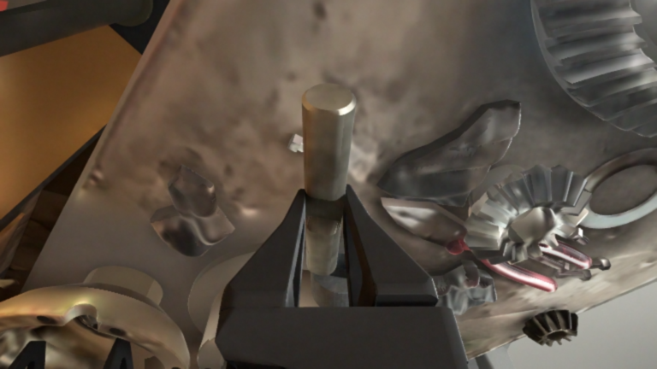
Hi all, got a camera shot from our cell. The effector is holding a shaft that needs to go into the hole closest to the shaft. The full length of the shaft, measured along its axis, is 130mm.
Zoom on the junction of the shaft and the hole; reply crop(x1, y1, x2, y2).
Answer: crop(260, 140, 430, 310)
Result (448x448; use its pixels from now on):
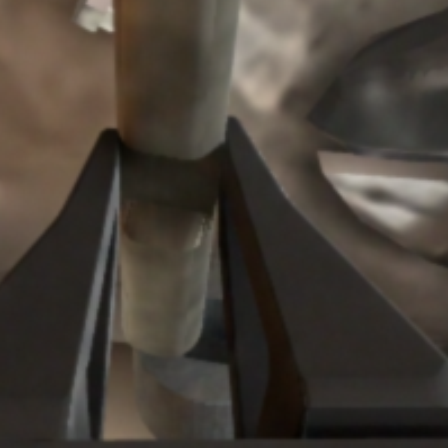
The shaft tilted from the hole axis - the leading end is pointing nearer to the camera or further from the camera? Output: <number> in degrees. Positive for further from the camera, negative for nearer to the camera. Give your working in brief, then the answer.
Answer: If it were straight, the shaft would be seen about 39° from end-on
It's seen about 27° from end-on
Its back end leans 39 - 27 = 12° nearer to the camera, so its leading end points further from the camera
Answer: +12
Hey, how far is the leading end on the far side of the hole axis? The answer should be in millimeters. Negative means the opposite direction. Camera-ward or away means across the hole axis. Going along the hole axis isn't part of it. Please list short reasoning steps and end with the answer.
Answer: Leading end at [162, 325], hole at [214, 332]
Gap along the axis ≈ 12.8 mm
Pushed straight in, it lands at [161, 356]
Its miss has a component of 26.6 px nearer to the camera
Scale that way ≈ 3.08 px/mm
Offset = 26.6 / 3.08 = 8.6 mm
Answer: -8.6
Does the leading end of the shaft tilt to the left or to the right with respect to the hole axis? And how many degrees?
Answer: Left, 1°
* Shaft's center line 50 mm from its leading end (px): [167, 213]
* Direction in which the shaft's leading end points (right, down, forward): [-0.04, 0.65, 0.76]
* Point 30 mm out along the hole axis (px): [219, 255]
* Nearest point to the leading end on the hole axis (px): [216, 301]
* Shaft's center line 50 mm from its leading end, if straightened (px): [163, 177]
